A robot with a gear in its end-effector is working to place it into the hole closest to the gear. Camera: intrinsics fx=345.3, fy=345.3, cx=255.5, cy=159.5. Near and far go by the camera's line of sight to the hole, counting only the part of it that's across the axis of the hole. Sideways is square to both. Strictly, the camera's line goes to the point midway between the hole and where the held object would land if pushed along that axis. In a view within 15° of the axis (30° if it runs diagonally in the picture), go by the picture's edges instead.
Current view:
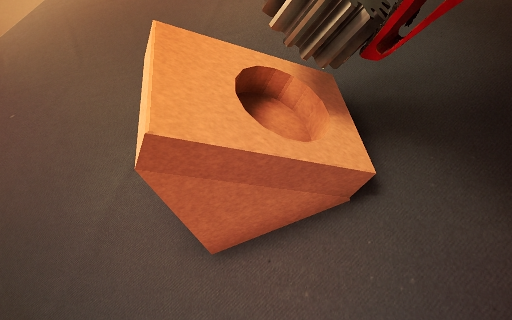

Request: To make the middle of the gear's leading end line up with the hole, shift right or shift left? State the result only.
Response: right
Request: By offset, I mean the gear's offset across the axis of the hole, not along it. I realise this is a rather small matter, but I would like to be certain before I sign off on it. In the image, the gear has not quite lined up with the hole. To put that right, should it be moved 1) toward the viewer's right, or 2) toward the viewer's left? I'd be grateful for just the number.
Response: 1
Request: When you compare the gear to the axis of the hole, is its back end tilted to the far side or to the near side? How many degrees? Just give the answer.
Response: near side, 3.4 deg
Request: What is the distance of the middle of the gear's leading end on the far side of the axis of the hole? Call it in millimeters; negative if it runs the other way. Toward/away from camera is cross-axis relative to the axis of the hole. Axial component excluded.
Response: 19.6
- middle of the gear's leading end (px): x=304, y=28
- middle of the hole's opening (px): x=284, y=101
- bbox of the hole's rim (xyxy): [235, 66, 329, 141]
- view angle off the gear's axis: 65.4 deg
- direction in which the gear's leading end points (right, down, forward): [-0.53, 0.48, 0.71]
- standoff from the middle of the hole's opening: 21.7 mm
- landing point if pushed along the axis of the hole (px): x=280, y=70
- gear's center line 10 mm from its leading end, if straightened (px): x=317, y=5
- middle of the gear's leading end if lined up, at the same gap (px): x=311, y=57
